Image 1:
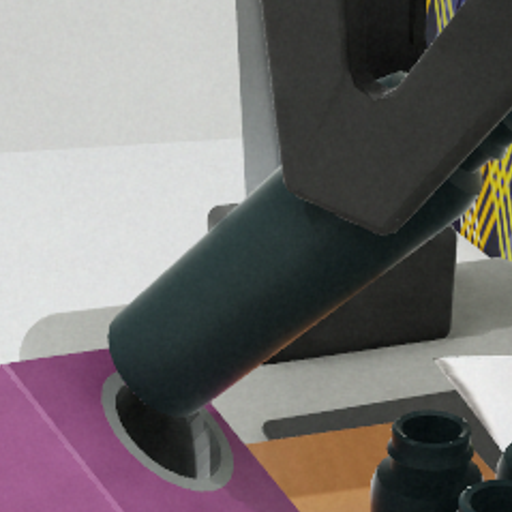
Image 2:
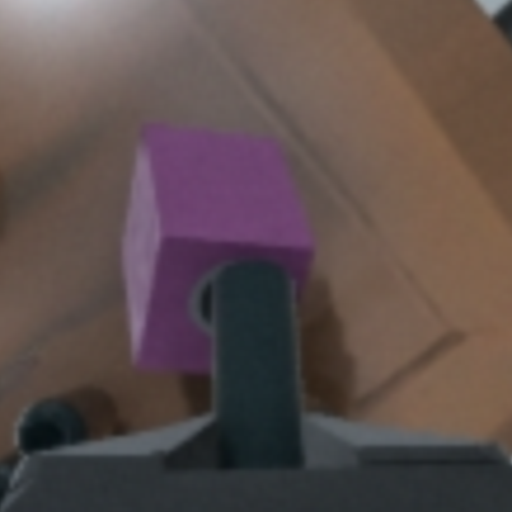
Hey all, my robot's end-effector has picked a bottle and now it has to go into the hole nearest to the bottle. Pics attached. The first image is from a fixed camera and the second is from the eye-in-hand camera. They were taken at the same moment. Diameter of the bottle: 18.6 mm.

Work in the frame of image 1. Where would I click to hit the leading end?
(156, 364)
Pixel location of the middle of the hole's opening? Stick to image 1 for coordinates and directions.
(170, 428)
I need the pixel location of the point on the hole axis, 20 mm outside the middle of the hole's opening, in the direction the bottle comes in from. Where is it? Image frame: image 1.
(248, 340)
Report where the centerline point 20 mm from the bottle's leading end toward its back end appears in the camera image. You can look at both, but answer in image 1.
(242, 294)
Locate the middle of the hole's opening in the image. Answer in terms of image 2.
(239, 301)
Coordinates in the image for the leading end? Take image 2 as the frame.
(253, 285)
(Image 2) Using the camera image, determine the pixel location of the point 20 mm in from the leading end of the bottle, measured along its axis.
(255, 353)
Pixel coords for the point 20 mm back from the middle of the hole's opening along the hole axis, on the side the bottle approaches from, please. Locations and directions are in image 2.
(253, 356)
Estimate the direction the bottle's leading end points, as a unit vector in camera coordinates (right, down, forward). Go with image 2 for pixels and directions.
[-0.02, -0.79, 0.61]
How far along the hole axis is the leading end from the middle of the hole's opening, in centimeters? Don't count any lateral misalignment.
0.50 cm
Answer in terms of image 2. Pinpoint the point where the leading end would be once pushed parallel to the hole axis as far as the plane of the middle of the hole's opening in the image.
(249, 272)
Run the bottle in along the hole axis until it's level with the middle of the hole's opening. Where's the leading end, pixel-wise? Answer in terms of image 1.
(138, 386)
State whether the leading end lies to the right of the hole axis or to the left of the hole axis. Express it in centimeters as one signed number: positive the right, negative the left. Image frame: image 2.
0.40
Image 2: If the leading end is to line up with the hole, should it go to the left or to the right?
Left
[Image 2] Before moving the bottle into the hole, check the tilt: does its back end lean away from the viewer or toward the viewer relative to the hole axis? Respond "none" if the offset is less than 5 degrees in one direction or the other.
Away
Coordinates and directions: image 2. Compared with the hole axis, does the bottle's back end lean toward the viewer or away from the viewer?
Away
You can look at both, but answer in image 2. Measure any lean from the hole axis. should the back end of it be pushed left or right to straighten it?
right
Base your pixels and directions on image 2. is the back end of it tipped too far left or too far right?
left
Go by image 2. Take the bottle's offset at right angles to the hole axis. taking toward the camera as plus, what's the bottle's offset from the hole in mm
+7.6 mm
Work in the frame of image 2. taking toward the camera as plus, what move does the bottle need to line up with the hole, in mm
-7.6 mm
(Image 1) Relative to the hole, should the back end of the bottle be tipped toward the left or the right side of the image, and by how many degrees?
Toward the left side, 8.6 degrees
